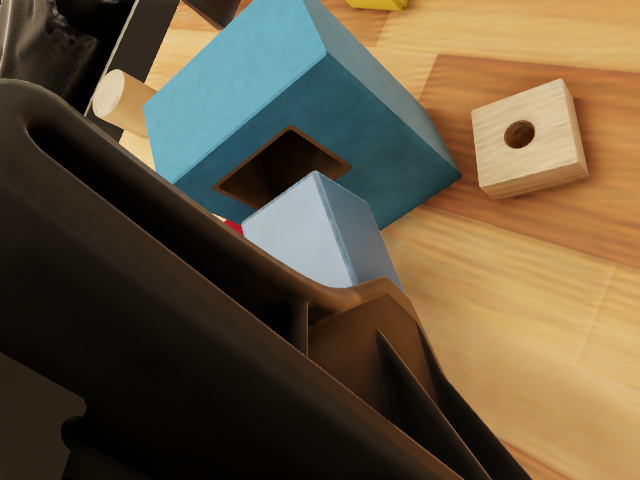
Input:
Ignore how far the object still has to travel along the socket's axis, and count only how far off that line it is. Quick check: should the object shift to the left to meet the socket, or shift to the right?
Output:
It should shift to the left.
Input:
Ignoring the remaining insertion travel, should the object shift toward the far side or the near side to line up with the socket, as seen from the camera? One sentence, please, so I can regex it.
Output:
It should shift toward the near side.
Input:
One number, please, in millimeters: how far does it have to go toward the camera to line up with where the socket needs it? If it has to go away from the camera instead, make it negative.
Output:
+2.0 mm
